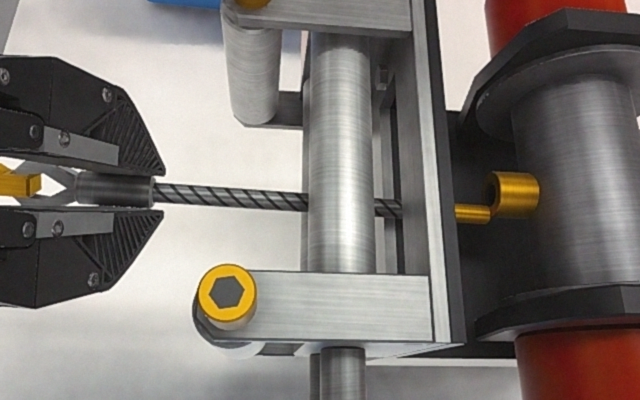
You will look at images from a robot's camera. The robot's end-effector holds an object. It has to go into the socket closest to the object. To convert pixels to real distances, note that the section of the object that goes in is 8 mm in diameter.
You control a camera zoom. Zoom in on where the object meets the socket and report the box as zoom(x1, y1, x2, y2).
zoom(420, 170, 520, 270)
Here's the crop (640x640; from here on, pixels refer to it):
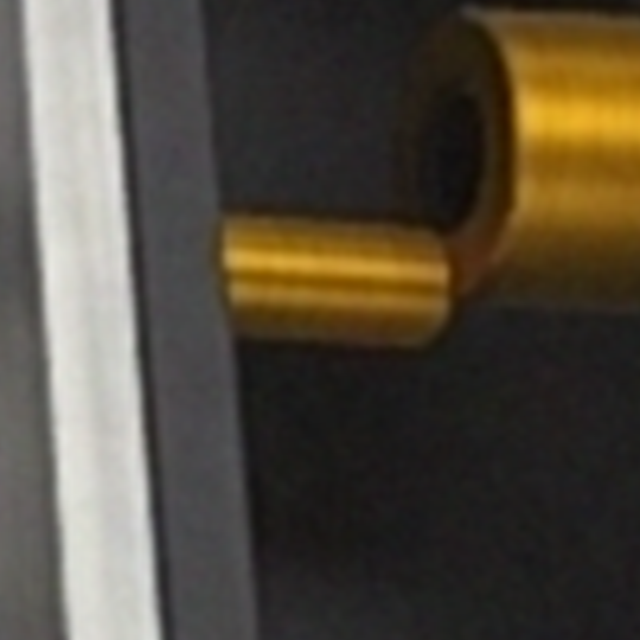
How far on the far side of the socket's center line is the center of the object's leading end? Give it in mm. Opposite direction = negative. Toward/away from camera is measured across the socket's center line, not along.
1
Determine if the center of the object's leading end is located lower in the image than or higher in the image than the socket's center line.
lower
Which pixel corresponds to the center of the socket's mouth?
[451, 156]
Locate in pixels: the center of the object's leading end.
[429, 288]
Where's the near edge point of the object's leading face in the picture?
[458, 291]
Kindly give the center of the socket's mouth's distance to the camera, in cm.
23.2 cm
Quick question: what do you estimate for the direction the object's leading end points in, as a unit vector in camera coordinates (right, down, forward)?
[0.98, 0.07, 0.17]
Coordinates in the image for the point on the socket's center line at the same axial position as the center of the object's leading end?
[444, 156]
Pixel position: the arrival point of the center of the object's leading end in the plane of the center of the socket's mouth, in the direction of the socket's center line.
[436, 288]
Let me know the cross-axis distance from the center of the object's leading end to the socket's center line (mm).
9
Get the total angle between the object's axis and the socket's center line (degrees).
5
